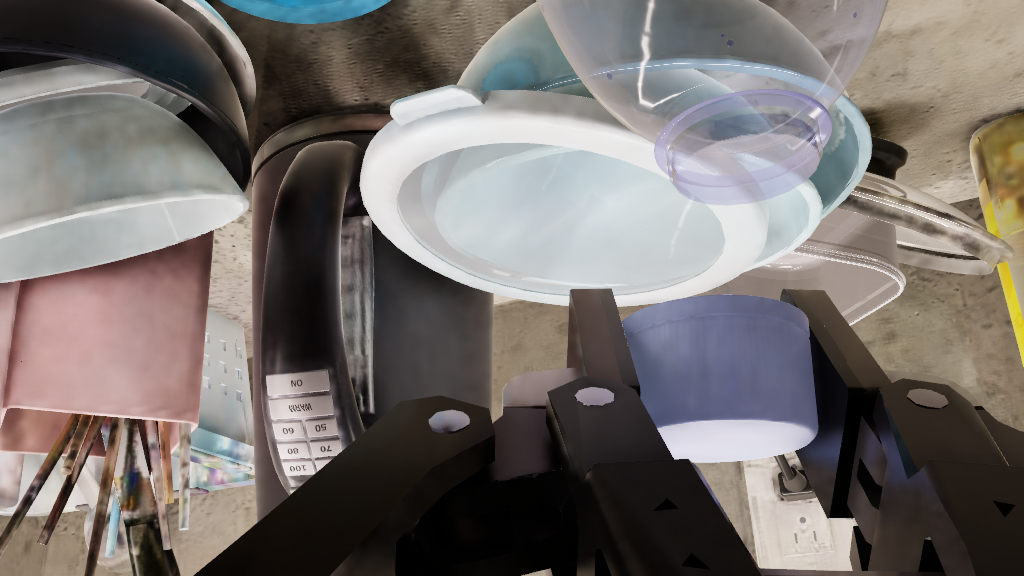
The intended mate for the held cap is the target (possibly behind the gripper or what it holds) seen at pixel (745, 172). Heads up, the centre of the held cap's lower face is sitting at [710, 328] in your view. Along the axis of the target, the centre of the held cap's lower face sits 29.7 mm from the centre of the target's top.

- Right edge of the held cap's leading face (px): [809, 320]
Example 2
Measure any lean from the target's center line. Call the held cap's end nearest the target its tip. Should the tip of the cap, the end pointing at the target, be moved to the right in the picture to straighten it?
No
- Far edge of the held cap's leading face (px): [716, 357]
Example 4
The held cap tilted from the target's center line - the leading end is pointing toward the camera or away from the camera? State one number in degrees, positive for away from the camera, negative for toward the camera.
0
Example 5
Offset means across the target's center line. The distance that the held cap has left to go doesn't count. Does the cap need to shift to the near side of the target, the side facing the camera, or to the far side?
far
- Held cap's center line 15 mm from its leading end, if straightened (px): [722, 420]
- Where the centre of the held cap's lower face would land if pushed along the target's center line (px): [688, 166]
